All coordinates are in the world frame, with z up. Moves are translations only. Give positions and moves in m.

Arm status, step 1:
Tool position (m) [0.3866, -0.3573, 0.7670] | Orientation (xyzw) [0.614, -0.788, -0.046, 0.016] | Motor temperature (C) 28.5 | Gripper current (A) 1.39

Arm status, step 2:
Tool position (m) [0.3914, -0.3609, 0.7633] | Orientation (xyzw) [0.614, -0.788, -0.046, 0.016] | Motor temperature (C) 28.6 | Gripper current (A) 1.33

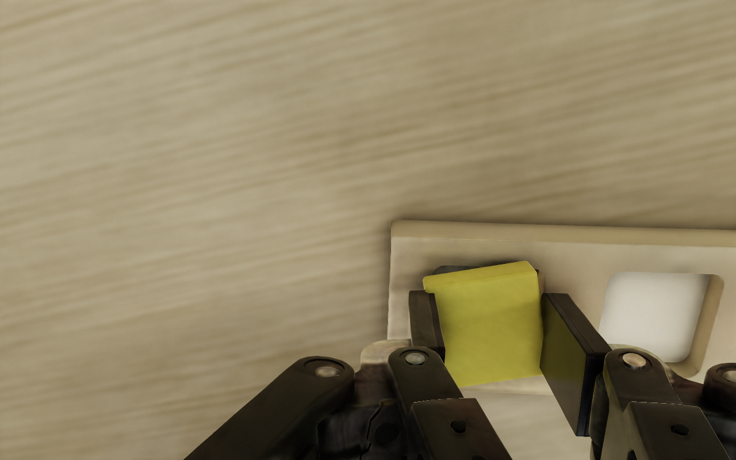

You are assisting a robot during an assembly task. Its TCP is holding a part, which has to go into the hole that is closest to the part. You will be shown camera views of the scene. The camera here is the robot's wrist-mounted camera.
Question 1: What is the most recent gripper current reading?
1.33 A
